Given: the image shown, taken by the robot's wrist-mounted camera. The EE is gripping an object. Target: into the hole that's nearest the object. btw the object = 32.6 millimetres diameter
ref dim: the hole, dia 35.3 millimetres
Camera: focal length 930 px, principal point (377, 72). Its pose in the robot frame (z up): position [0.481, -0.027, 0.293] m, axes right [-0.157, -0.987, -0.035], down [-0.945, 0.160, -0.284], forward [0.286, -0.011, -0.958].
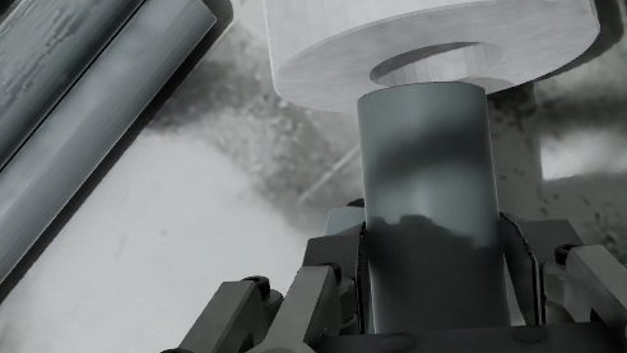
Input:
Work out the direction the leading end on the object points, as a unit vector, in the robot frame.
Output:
[1.00, -0.08, 0.06]
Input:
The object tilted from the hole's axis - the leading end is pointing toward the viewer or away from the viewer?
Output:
Toward
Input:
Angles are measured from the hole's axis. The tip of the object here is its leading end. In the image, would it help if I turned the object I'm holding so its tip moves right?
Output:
No
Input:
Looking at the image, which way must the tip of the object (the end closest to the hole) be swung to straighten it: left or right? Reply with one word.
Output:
left
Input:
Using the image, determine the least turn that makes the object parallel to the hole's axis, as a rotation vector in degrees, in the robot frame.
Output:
[0, 3, 4]
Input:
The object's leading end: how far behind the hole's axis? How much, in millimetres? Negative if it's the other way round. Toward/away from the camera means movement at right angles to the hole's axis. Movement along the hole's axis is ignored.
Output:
-2.5
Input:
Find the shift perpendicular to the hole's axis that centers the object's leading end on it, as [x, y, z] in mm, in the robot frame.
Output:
[0.0, -5.6, -2.1]
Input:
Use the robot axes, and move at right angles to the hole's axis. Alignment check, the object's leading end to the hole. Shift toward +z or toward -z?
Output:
-z
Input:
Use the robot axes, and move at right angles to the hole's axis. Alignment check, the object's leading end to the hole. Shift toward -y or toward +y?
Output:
-y
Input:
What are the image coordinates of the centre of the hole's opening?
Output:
(436, 65)
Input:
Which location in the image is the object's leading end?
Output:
(420, 96)
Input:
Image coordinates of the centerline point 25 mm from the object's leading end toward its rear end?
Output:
(430, 194)
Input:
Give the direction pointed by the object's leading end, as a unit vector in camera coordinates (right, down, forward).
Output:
[-0.08, -0.97, 0.23]
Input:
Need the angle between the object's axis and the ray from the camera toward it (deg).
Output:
78.5
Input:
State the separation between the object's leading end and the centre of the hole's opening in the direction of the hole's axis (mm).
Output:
7.9
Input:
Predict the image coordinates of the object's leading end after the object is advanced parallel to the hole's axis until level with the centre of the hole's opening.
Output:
(415, 66)
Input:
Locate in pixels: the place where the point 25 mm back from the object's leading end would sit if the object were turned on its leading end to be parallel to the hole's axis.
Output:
(437, 192)
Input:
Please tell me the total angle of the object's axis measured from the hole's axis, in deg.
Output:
5.5
